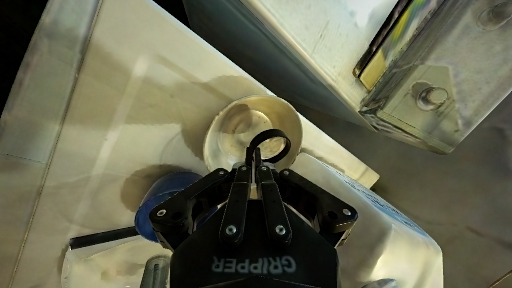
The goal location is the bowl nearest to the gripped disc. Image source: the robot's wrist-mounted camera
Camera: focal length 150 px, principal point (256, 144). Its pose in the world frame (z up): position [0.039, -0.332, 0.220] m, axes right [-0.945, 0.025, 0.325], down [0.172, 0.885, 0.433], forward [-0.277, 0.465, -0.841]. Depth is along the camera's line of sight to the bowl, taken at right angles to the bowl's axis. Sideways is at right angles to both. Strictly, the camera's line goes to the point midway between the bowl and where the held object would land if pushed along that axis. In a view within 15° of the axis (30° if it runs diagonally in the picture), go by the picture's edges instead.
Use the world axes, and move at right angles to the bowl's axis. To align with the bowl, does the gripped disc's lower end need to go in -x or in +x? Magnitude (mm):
+x, 7.2 mm

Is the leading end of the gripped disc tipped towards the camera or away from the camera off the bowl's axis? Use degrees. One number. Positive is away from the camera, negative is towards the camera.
-14

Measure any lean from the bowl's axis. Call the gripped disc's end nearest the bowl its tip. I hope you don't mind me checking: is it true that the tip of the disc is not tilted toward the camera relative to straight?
No

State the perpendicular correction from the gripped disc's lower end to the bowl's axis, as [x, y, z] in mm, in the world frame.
[7.2, 12.9, 0.0]

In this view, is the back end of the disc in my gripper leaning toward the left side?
Yes

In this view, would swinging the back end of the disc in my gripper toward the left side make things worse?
Yes

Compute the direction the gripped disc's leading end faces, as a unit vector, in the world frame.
[-0.01, -0.30, -0.95]

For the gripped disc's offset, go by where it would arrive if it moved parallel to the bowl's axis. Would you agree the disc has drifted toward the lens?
Yes

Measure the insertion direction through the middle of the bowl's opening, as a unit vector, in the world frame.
[0.00, 0.00, -1.00]

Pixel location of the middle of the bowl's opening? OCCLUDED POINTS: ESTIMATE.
(258, 148)

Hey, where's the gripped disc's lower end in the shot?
(267, 144)

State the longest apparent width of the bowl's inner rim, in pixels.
102 px

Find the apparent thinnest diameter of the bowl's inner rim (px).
85 px

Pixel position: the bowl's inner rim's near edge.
(225, 109)

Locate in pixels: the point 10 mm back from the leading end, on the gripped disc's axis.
(270, 150)

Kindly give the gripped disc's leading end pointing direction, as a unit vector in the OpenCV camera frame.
[-0.30, -0.68, 0.67]

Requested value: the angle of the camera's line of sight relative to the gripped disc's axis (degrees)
50°

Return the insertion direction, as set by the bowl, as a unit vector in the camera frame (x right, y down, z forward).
[-0.32, -0.43, 0.84]

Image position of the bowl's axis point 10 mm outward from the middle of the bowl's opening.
(260, 152)

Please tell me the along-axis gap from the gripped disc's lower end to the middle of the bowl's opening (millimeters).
16.5 mm

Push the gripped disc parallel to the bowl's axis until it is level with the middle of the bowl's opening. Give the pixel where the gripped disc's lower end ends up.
(262, 139)
